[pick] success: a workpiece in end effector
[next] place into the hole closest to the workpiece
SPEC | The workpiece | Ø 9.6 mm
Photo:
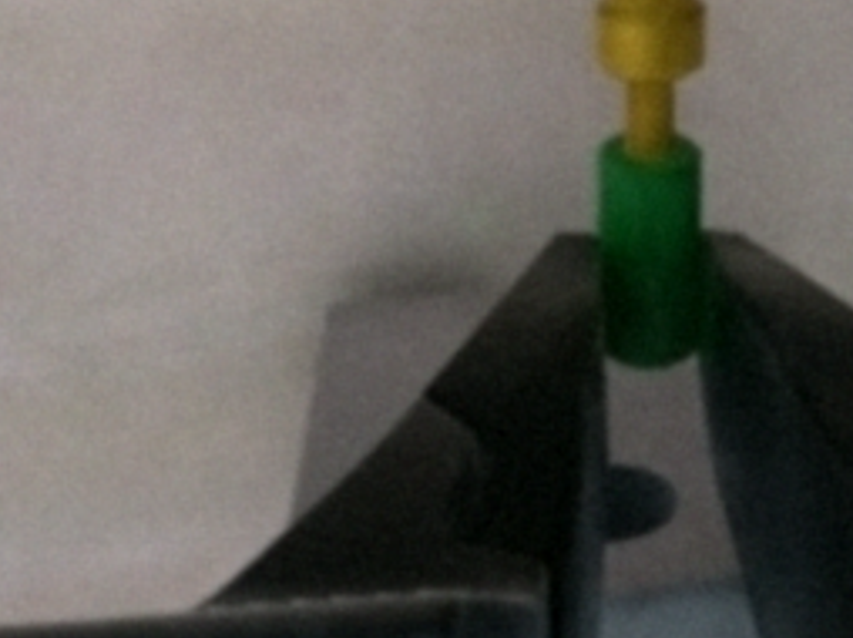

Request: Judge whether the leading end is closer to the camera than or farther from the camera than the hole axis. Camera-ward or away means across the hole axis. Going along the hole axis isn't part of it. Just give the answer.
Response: Closer
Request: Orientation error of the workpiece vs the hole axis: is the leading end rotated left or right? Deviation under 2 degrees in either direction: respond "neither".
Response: neither
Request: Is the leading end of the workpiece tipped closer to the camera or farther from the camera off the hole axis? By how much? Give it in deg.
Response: 12 degrees farther
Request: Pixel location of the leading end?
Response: [647, 341]
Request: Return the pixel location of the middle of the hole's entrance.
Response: [608, 501]
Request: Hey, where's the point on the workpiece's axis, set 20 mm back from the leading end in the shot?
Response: [649, 148]
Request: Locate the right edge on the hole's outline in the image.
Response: [678, 499]
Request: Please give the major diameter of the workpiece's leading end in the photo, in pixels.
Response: 102
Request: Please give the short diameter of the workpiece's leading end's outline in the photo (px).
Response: 62
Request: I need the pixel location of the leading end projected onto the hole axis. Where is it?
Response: [605, 327]
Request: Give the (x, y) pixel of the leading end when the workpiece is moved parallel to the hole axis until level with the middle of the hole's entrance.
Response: [650, 520]
